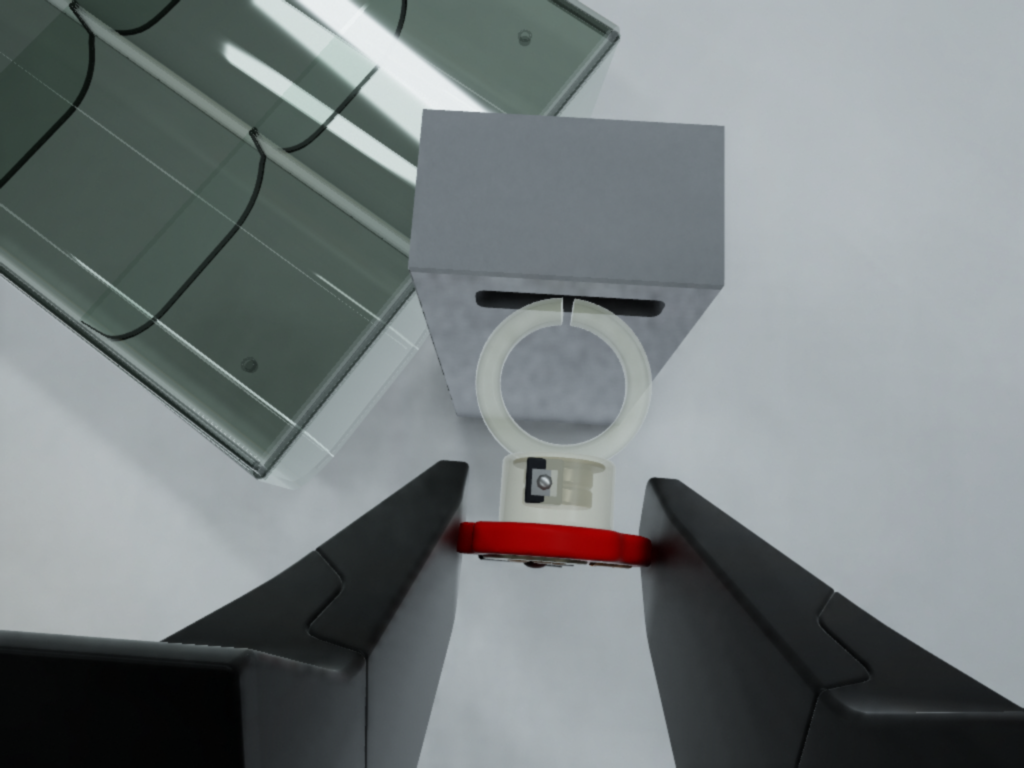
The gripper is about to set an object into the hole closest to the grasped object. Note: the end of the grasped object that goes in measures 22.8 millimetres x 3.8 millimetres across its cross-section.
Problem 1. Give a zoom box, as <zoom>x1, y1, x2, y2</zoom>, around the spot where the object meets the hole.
<zoom>250, 170, 790, 710</zoom>
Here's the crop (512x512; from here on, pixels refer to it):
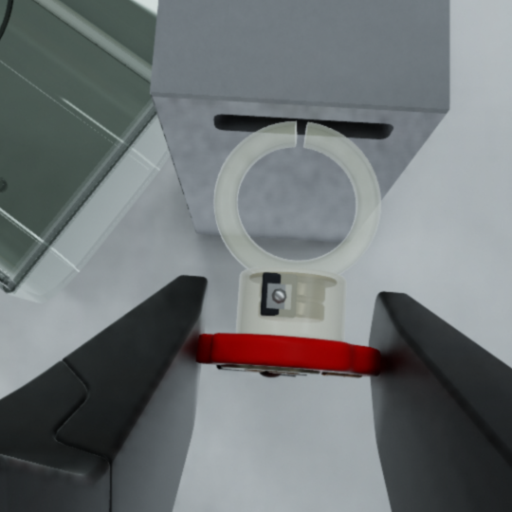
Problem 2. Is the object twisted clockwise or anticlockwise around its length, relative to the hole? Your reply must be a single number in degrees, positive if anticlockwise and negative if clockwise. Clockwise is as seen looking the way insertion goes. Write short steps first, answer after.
Across its leading end, its midline runs from [260, 121] to [341, 126]
Matched to the hole, that would run from [260, 121] to [341, 126]
So it's rolled about 0°
Answer: 0
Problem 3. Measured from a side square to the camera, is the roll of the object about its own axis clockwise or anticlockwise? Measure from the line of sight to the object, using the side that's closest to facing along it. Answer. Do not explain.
Clockwise
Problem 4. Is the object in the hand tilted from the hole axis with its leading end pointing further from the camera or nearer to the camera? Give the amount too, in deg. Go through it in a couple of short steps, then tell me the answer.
If it were straight, the object would be seen about 71° from end-on
It's seen about 71° from end-on
Its back end leans 71 - 71 = 0°
Answer: 0°
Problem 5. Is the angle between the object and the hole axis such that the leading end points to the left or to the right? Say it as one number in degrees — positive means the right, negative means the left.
0
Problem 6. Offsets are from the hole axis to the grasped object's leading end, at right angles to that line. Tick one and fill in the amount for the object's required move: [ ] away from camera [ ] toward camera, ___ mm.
Away from camera, 5.4 mm
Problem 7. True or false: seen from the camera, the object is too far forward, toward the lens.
True
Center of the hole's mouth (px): [302, 127]
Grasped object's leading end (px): [301, 123]
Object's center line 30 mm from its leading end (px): [289, 339]
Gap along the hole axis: 1.4 mm
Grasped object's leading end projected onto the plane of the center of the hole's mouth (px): [301, 114]
